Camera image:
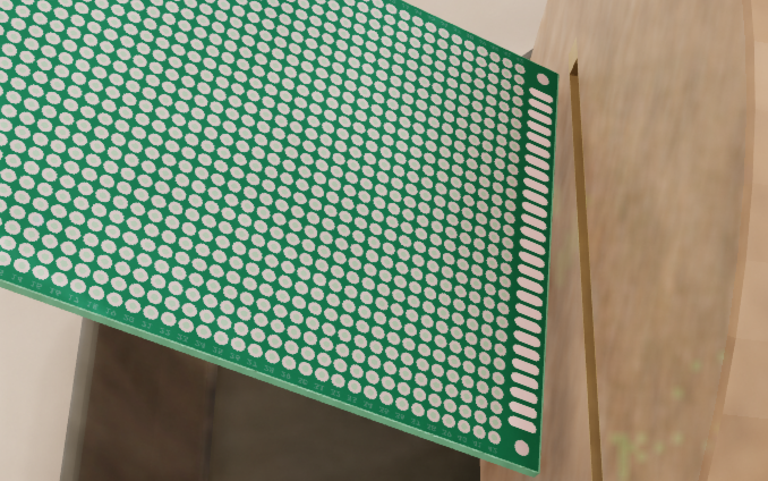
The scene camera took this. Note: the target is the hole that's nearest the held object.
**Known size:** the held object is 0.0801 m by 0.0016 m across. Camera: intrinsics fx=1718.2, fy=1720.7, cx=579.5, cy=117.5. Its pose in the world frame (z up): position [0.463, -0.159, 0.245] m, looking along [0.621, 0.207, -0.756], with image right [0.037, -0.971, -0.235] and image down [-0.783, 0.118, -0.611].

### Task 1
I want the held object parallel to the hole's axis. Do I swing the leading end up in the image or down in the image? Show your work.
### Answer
Leading end at [548, 256]
50 mm back along its center line: [267, 139]
If it were straight, that would be at [236, 216]
The difference has a component of 79.6 px up in the image
At about 6.59 px/mm, that's 79.6 / 6.59 = 12.1 mm
Its back end leans asin(12.1 / 50) = 14° that way, so its leading end points down in the image
Answer: up

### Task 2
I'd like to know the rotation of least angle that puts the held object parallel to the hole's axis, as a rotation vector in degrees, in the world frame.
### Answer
[-17, -4, 4]

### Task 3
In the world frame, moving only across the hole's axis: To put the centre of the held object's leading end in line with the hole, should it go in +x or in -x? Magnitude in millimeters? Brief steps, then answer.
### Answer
Move down in the image ≈ -0.2 mm, along [-0.83, 0.22, -0.51]
Move away from the camera ≈ -0.1 mm, along [0.55, 0.45, -0.70]
x: -0.2 × -0.83 + -0.1 × 0.55 = 0.1 mm
Answer: +x, 0.1 mm

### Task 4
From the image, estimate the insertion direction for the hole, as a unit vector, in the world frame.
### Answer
[0.08, -0.86, -0.50]

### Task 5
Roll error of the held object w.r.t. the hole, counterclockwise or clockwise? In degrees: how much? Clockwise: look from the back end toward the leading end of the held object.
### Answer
counterclockwise, 1 degree

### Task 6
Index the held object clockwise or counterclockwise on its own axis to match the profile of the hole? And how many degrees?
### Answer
clockwise, 1 degree

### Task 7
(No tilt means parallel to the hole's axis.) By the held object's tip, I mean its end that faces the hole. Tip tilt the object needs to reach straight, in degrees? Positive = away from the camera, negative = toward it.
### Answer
-11°

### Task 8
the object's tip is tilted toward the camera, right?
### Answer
no

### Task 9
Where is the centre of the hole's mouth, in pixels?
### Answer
[584, 260]

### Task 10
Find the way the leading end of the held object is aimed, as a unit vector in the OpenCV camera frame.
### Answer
[0.84, 0.38, 0.39]

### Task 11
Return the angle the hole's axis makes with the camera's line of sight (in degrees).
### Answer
75 degrees

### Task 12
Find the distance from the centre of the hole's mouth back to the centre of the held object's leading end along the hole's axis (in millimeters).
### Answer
6.1 mm

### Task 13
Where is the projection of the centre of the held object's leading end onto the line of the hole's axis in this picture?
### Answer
[548, 255]
